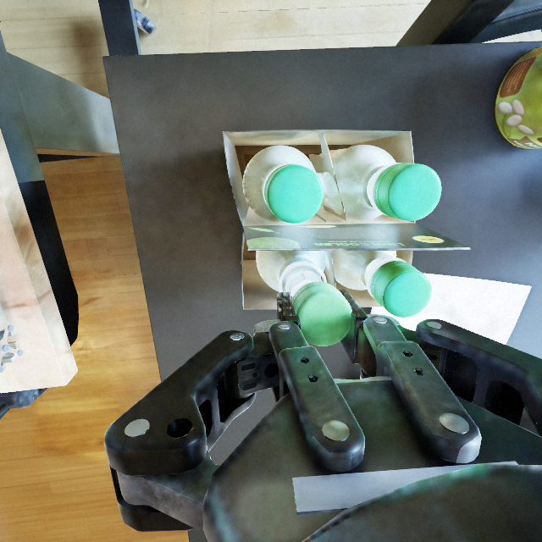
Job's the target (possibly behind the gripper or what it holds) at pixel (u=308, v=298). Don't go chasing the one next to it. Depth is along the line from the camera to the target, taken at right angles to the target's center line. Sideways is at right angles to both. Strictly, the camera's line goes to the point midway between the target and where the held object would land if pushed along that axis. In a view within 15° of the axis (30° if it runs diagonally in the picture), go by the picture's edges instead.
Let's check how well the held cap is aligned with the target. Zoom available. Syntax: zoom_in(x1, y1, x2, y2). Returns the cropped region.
zoom_in(270, 250, 370, 350)
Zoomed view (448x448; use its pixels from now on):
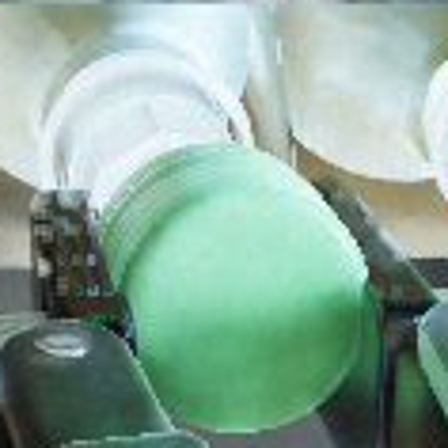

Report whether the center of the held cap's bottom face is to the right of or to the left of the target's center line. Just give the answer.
Right

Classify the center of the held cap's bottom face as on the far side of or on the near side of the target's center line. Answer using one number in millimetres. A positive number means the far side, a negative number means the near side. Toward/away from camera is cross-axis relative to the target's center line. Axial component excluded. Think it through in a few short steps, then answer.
Leading end at [209, 259], target at [174, 218]
Gap along the axis ≈ 6.2 mm
Pushed straight on, it lands at [198, 236]
Its miss has a component of 26.4 px to the far side
Scale that way ≈ 8.24 px/mm
Offset = 26.4 / 8.24 = 3.2 mm
So: 3.2

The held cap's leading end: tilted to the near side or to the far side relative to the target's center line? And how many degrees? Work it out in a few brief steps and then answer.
Leading end at [209, 259]
10 mm back along its center line: [229, 289]
If it were straight, that would be at [229, 300]
The difference has a component of 10.2 px to the near side
At about 8.91 px/mm, that's 10.2 / 8.91 = 1.1 mm
Its rear end leans asin(1.1 / 10) = 6° that way, so its leading end points to the far side
So: Far side, 6°
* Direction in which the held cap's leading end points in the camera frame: [-0.06, -0.19, 0.98]
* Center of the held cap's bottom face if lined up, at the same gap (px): [184, 241]
